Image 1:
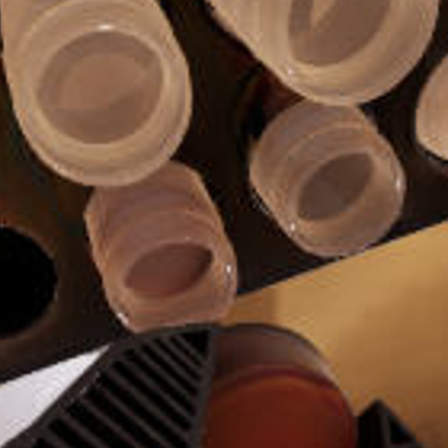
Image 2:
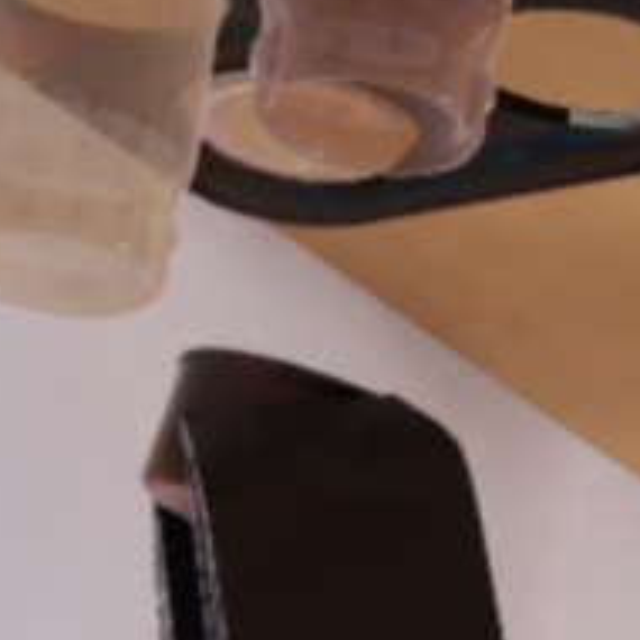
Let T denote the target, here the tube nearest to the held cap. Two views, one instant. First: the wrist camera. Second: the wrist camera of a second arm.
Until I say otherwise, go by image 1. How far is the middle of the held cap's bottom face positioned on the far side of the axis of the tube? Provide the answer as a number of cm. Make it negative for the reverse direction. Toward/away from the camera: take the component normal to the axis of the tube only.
0.2
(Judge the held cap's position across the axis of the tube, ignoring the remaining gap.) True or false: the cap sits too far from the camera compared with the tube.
True
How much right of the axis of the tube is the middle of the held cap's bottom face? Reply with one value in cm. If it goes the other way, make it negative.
0.4
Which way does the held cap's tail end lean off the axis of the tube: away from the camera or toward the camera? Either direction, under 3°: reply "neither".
Toward
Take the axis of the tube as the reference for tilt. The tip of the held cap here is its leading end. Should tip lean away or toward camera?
toward
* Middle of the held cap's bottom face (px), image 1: x=244, y=407
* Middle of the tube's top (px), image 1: x=176, y=291
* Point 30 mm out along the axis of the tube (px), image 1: x=210, y=387
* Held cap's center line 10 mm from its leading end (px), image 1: x=257, y=437
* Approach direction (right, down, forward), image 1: [-0.23, -0.64, 0.73]
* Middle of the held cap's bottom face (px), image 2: x=316, y=402
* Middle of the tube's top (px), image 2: x=366, y=128
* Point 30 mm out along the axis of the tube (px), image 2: x=334, y=371
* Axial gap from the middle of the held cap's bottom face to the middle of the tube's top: 3.6 cm
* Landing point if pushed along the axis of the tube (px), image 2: x=356, y=109
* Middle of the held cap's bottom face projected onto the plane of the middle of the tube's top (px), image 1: x=198, y=290
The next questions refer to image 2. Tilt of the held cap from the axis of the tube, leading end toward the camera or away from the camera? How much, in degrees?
Toward, 10°
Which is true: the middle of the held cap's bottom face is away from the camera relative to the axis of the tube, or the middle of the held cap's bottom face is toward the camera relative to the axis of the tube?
Toward
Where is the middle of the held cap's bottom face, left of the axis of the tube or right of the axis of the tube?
Left
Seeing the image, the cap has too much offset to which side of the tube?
The left
